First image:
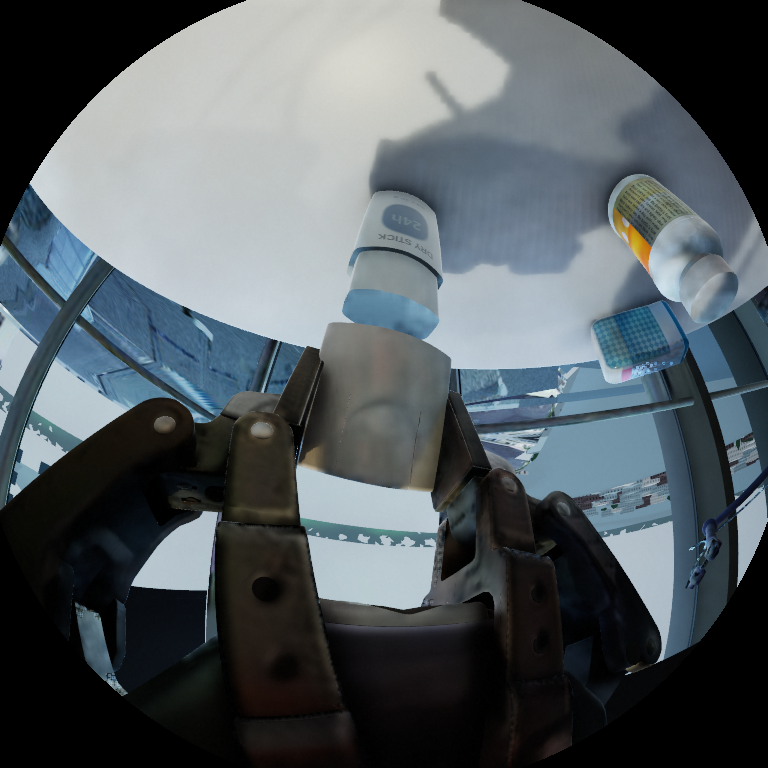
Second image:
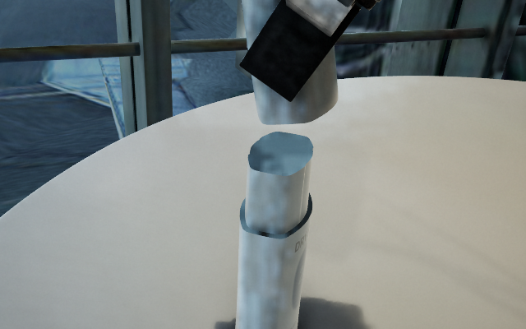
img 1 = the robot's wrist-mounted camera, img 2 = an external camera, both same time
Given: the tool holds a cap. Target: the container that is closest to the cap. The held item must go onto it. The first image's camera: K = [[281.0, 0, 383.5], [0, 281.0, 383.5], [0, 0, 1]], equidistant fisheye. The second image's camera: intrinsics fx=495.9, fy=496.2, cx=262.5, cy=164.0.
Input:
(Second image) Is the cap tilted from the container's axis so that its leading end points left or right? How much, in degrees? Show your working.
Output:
Leading end at [298, 103]
10 mm back along its center line: [295, 78]
If it were straight, that would be at [301, 79]
The difference has a component of 5.3 px left
At about 2.64 px/mm, that's 5.3 / 2.64 = 2.0 mm
Its tail end leans asin(2.0 / 10) = 12° that way, so its leading end points right
=> Right, 12°
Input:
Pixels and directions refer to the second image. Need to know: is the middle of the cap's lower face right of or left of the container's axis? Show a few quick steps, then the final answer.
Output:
Leading end at [298, 103], container at [281, 150]
Gap along the axis ≈ 20.9 mm
Pushed straight on, it lands at [293, 151]
Its miss has a component of 12.2 px right
Scale that way ≈ 2.45 px/mm
Offset = 12.2 / 2.45 = 5.0 mm
=> Right
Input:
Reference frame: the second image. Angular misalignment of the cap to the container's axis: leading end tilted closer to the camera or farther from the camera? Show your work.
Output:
If it were straight, the cap would be seen about 69° from end-on
It's seen about 73° from end-on
Its tail end leans 73 - 69 = 4° farther from the camera, so its leading end points closer to the camera
=> Closer
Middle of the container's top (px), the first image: [390, 316]
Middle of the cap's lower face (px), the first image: [386, 349]
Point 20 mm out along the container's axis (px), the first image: [386, 355]
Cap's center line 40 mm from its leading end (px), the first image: [363, 464]
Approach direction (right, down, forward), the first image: [0.09, -0.86, 0.50]
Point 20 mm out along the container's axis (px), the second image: [285, 105]
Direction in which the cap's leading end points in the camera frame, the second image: [0.14, 0.91, 0.40]
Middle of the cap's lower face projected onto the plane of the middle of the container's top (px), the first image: [391, 308]
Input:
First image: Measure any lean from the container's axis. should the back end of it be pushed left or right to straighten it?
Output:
right
